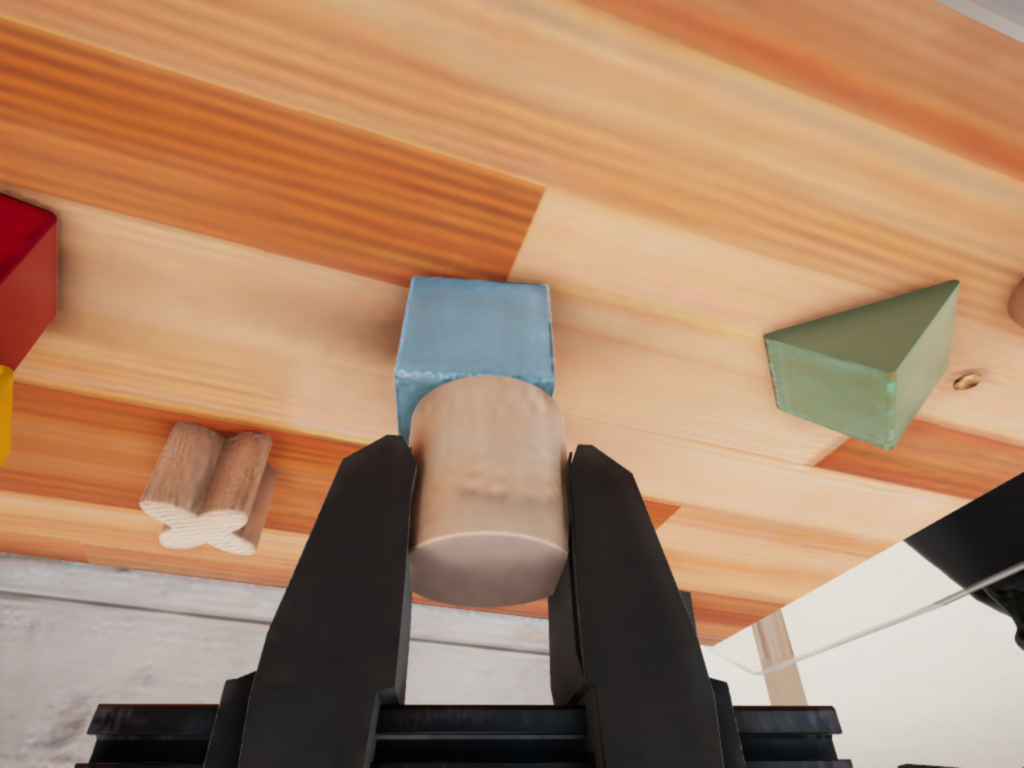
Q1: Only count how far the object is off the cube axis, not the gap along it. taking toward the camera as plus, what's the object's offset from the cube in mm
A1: +3 mm

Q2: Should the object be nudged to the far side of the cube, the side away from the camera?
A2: Yes

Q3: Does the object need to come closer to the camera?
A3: No.

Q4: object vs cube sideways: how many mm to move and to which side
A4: 3 mm, left

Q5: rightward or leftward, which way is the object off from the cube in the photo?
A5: rightward
